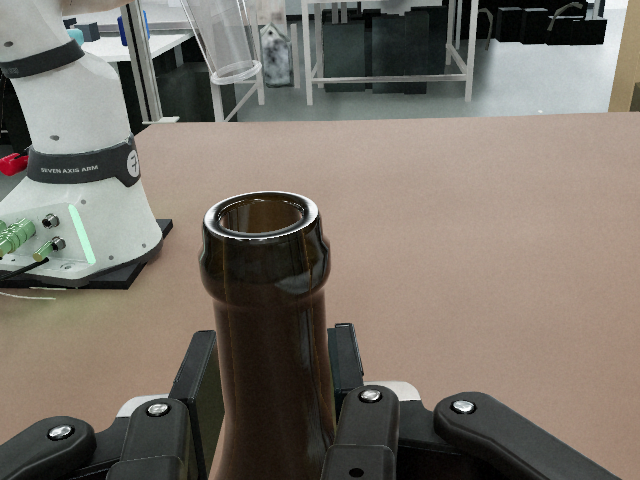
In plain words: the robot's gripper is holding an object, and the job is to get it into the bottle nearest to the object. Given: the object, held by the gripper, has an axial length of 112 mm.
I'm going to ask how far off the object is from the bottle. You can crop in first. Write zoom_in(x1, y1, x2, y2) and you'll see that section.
zoom_in(90, 0, 440, 350)
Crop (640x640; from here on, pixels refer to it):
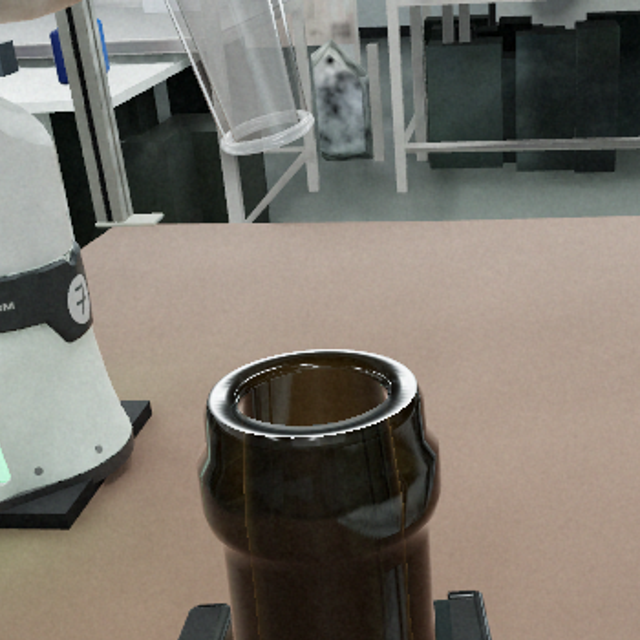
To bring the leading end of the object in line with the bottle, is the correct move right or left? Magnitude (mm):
right, 2.2 mm
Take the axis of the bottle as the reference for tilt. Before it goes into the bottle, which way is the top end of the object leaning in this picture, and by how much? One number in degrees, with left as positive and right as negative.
12°
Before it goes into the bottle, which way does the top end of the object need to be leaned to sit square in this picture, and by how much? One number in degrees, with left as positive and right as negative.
-12°
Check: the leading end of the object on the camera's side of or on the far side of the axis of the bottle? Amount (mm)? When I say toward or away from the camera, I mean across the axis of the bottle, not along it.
far side, 10.4 mm
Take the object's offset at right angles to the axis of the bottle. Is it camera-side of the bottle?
No.
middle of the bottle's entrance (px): [313, 390]
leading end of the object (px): [269, 138]
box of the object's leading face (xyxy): [222, 119, 316, 157]
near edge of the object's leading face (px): [271, 151]
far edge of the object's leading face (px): [267, 125]
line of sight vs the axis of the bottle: 66°
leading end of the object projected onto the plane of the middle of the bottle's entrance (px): [294, 362]
